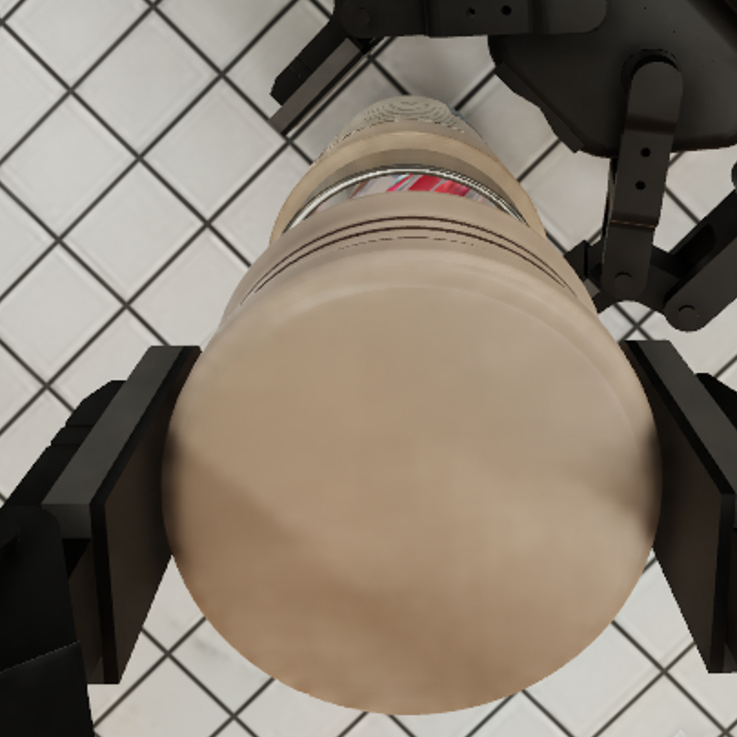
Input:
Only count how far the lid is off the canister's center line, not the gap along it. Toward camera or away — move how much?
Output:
4 mm toward the camera.
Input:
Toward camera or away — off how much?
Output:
4 mm away from the camera.
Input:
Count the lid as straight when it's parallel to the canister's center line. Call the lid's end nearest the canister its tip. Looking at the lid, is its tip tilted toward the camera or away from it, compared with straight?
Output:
toward
